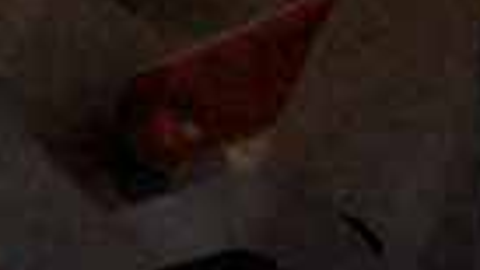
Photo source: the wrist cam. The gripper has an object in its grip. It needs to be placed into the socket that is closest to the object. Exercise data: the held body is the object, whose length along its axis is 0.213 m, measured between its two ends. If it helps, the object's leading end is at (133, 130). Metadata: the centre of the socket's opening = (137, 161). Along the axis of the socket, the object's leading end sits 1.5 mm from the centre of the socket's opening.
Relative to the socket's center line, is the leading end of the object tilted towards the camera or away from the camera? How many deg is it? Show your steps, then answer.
Leading end at (133, 130)
20 mm back along its center line: (236, 86)
If it were straight, that would be at (246, 83)
The difference has a component of 9.5 px towards the camera
At about 3.31 px/mm, that's 9.5 / 3.31 = 2.9 mm
Its back end leans asin(2.9 / 20) = 8° that way, so its leading end points away from the camera
=> Away, 8 degrees
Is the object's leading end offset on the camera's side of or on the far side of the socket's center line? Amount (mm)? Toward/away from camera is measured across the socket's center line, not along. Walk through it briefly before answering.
Leading end at (133, 130), socket at (137, 161)
Gap along the axis ≈ 1.5 mm
Pushed straight in, it lands at (125, 133)
Its miss has a component of 1.0 px towards the camera
Scale that way ≈ 3.74 px/mm
Offset = 1.0 / 3.74 = 0.3 mm
=> Camera's side, 0.3 mm
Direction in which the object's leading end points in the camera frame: [-0.70, 0.43, 0.57]
